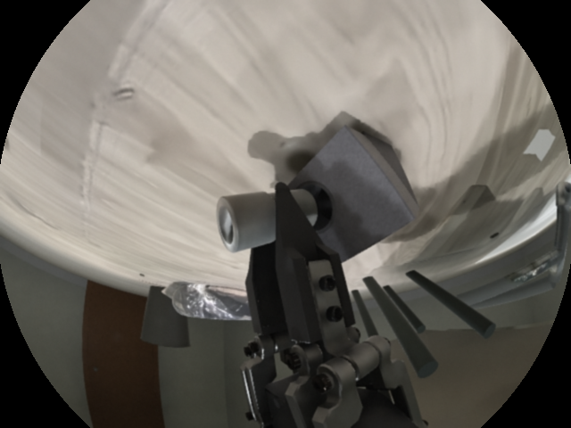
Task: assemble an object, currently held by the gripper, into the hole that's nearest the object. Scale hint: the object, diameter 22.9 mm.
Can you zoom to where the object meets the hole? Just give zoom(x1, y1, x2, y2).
zoom(170, 100, 350, 280)
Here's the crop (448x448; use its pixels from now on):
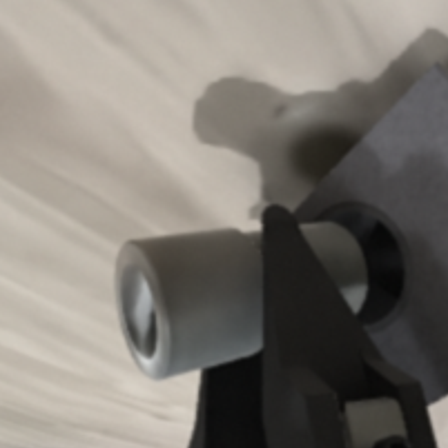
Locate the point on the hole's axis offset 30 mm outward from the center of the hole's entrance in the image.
(247, 295)
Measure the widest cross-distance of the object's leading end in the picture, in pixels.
100 px
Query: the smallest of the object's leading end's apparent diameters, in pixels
67 px
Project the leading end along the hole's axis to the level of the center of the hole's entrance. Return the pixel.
(339, 270)
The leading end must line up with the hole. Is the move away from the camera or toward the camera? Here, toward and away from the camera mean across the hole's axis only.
toward
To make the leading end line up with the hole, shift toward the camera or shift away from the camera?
toward
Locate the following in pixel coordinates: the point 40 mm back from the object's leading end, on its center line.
(147, 309)
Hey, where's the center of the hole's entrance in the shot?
(352, 268)
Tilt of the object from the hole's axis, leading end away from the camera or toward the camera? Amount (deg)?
toward, 11°
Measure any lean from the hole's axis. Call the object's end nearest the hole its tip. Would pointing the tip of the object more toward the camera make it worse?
Yes
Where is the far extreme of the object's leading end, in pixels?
(302, 279)
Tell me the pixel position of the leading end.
(332, 271)
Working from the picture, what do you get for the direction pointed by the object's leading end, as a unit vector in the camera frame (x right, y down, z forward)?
[0.79, -0.16, 0.59]
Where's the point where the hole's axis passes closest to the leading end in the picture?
(345, 270)
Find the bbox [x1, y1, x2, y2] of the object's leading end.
[300, 222, 368, 320]
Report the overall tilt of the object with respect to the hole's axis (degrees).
11°
